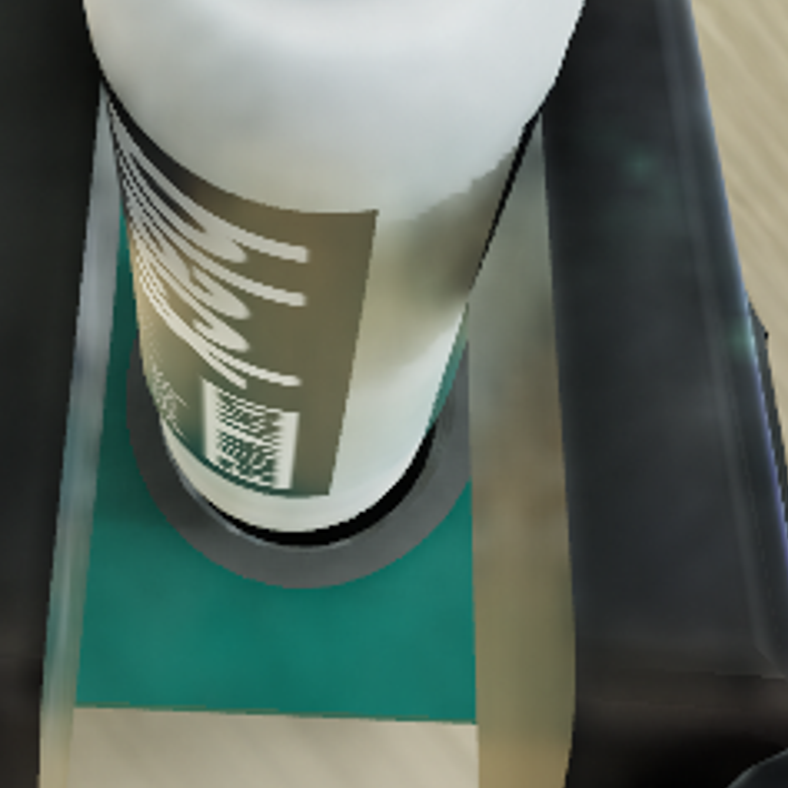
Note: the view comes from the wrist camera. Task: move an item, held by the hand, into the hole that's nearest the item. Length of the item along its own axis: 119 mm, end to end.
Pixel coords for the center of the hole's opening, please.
(307, 389)
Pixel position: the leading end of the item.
(294, 385)
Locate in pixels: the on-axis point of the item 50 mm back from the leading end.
(314, 196)
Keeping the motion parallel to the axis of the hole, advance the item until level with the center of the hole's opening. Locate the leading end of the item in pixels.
(294, 387)
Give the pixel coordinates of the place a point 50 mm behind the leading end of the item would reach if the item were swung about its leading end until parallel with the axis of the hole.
(295, 327)
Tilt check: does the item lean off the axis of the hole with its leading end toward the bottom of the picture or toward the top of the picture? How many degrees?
down, 7°
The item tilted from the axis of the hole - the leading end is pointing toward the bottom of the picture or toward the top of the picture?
down
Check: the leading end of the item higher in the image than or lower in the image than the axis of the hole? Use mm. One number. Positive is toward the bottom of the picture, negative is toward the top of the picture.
0
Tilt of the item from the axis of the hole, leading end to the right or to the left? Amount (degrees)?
left, 1°
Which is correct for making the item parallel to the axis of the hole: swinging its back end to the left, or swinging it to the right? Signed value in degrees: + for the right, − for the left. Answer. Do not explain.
-1
